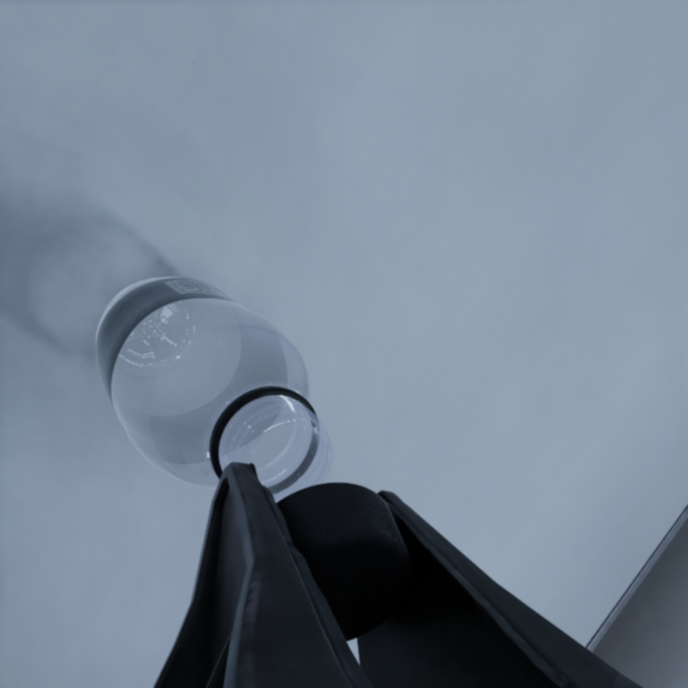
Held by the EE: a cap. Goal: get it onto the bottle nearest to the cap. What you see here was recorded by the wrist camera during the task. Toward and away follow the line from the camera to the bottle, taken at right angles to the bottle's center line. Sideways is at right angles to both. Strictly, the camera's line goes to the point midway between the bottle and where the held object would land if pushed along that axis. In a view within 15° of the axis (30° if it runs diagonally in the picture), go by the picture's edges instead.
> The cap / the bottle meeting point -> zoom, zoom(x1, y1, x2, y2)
zoom(70, 310, 440, 680)
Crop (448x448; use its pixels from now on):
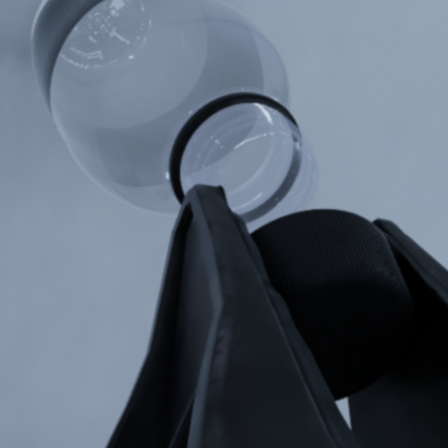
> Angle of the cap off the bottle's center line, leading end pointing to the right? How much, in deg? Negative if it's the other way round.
+18.9
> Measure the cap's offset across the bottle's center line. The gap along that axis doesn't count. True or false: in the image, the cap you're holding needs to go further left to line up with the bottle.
False
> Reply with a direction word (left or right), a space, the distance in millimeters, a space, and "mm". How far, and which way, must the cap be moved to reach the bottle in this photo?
right 6.0 mm
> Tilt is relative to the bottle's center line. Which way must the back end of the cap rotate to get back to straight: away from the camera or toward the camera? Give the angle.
Toward the camera, 3.2°
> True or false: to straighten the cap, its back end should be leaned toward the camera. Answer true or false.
true
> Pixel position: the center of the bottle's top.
(265, 188)
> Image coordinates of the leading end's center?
(305, 277)
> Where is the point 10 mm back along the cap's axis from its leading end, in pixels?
(319, 325)
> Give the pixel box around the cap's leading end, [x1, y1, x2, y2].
[215, 207, 390, 340]
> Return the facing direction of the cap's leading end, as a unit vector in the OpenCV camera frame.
[-0.26, -0.48, 0.84]
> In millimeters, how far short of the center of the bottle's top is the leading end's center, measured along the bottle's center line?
29.5 mm
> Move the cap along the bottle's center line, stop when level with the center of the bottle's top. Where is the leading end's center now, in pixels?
(238, 202)
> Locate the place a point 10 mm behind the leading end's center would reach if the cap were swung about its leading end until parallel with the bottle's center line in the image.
(334, 310)
